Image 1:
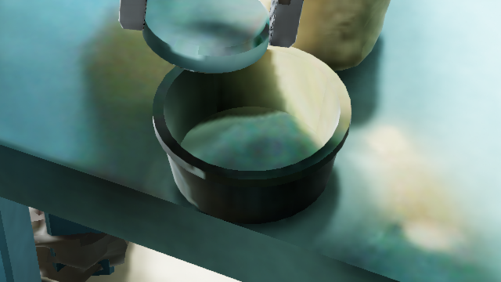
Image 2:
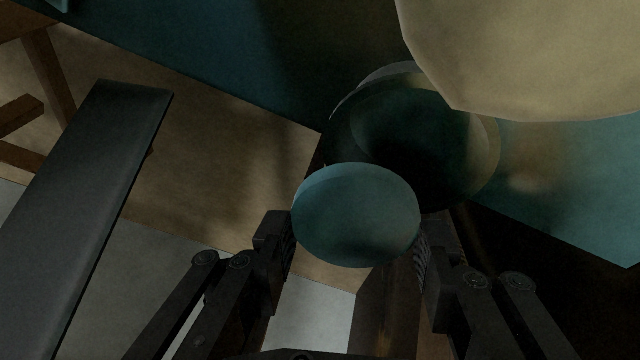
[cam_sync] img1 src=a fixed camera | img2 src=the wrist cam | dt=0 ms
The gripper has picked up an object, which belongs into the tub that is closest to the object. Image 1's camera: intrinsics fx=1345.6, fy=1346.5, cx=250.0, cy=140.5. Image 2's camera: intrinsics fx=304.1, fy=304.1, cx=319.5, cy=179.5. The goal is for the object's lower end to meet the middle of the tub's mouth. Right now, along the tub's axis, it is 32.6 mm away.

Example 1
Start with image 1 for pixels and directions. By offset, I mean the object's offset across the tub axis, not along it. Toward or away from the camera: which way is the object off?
Away from the camera
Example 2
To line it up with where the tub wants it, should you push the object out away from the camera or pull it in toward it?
Pull in
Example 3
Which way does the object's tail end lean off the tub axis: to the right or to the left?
Right
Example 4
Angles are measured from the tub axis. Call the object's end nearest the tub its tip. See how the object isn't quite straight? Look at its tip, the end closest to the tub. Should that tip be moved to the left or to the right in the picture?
Right
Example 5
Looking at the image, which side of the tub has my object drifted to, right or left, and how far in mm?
Left, 16 mm
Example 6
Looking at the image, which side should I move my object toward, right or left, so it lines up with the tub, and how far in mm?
Right, 16 mm
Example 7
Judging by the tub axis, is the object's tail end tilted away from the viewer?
Yes
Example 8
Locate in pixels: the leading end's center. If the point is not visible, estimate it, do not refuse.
(205, 37)
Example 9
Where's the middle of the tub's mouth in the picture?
(251, 106)
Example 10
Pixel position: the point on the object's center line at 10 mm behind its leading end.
(208, 13)
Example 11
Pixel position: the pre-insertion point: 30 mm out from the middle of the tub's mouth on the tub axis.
(251, 44)
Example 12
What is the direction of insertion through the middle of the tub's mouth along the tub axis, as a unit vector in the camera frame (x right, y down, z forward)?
[0.00, 0.70, 0.71]
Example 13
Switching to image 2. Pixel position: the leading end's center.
(354, 208)
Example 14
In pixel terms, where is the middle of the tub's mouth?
(404, 158)
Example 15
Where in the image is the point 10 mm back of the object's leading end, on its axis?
(353, 229)
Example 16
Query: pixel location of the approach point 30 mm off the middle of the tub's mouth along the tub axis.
(400, 210)
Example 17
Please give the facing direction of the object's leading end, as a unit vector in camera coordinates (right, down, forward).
[0.11, -0.62, 0.78]
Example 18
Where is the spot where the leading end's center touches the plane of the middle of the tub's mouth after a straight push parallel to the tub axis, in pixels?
(365, 153)
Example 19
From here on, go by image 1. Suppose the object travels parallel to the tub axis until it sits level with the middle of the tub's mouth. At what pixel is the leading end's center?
(207, 105)
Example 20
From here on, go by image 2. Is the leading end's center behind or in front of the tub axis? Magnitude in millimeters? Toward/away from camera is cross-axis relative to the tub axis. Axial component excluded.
0 mm
